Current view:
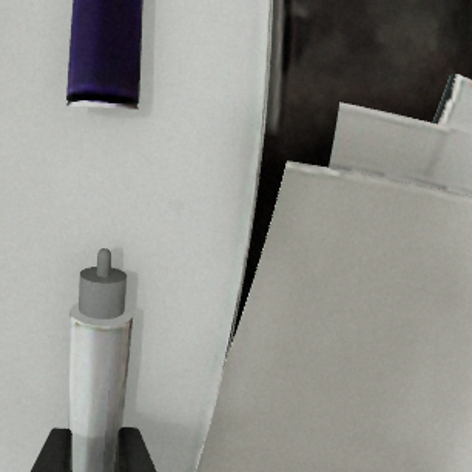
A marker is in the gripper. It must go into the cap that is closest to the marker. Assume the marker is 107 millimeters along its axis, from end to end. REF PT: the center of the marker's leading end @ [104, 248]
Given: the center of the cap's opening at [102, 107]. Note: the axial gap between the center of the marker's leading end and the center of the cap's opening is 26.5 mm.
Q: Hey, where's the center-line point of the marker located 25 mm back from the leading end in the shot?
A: [98, 360]
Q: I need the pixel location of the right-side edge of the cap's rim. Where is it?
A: [132, 108]
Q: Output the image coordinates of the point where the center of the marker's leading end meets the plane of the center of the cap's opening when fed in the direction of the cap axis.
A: [112, 107]
